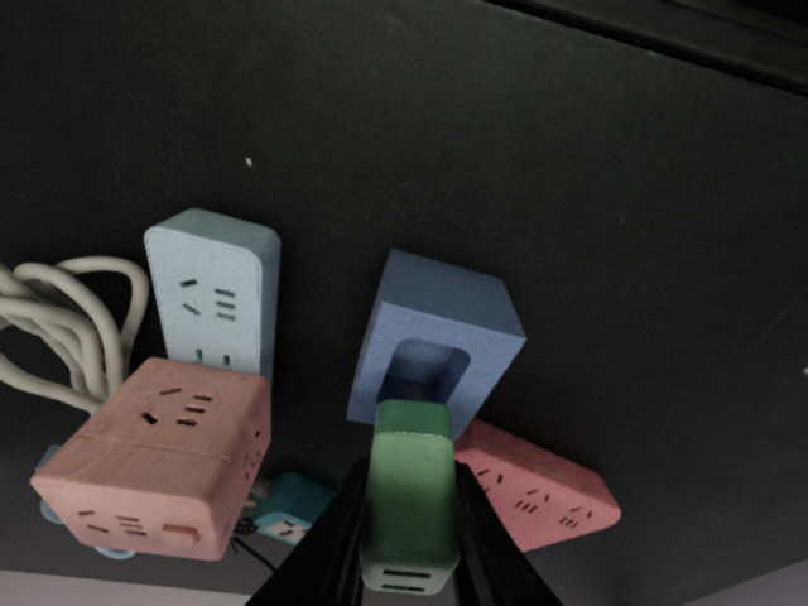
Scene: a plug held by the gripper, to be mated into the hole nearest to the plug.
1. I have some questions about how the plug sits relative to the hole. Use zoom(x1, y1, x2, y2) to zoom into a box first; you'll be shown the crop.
zoom(260, 226, 640, 606)
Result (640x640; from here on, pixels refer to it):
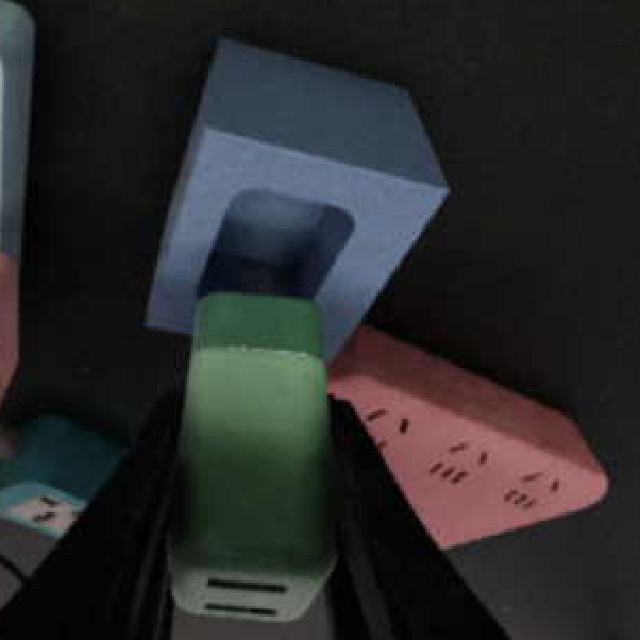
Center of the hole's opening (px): (270, 262)
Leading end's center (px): (257, 283)
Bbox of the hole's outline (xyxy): [190, 182, 364, 327]
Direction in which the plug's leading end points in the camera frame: [0.06, -0.64, 0.77]
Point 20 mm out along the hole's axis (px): (271, 332)
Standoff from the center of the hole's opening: 2.8 mm
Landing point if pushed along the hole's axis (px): (257, 275)
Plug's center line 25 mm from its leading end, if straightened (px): (256, 378)

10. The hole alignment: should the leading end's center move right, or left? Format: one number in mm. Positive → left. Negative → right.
-3.1

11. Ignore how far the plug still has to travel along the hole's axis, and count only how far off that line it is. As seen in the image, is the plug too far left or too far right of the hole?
Too far left

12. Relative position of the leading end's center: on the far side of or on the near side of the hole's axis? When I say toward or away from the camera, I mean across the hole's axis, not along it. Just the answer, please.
Far side

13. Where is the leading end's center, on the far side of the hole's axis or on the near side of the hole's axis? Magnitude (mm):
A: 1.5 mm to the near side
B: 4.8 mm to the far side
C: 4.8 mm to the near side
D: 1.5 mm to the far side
B

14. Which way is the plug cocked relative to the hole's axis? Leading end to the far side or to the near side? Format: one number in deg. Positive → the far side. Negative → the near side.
-4

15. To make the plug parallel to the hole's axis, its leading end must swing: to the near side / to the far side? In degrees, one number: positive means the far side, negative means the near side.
4

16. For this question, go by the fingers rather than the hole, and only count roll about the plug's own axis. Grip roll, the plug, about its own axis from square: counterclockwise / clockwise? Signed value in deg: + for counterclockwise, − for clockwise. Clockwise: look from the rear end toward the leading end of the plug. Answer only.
-1

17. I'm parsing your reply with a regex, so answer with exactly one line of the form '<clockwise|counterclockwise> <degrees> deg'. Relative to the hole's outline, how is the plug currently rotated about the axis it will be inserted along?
counterclockwise 13 deg

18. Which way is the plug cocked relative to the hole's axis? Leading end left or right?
Right
